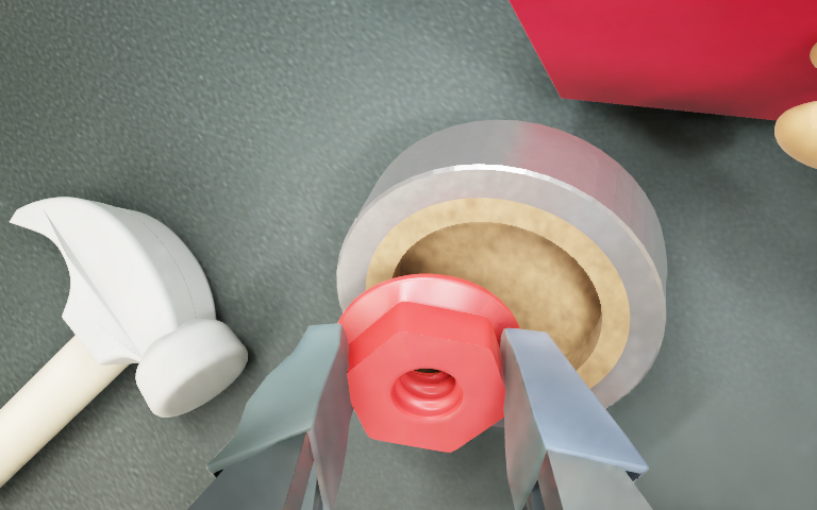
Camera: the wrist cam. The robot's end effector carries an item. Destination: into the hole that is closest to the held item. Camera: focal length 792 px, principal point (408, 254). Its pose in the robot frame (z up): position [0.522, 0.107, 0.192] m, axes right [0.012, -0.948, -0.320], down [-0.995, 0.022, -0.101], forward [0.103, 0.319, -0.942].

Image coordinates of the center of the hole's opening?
(492, 312)
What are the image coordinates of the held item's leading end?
(428, 347)
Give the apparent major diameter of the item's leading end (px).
189 px
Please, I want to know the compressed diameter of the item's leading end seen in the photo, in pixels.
141 px
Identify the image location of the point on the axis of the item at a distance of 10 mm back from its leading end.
(427, 385)
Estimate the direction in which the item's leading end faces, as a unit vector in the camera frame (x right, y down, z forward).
[0.04, -0.58, 0.81]
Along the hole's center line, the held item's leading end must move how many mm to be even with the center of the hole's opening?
6.6 mm
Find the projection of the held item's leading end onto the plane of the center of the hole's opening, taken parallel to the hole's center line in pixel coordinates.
(436, 325)
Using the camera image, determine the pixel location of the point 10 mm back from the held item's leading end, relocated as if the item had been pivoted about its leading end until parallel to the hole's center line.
(415, 383)
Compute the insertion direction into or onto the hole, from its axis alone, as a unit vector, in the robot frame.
[0.64, 0.00, -0.77]
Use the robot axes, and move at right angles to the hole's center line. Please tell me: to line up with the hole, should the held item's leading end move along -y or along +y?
-y
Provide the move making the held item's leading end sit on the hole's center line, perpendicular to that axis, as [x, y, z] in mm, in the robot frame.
[2.5, -11.8, 2.1]
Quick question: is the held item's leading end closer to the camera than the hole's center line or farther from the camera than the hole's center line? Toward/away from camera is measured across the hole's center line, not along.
farther
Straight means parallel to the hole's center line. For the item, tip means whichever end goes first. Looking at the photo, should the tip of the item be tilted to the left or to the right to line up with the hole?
To the right.
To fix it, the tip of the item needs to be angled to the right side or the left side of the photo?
It needs to be angled to the right side.
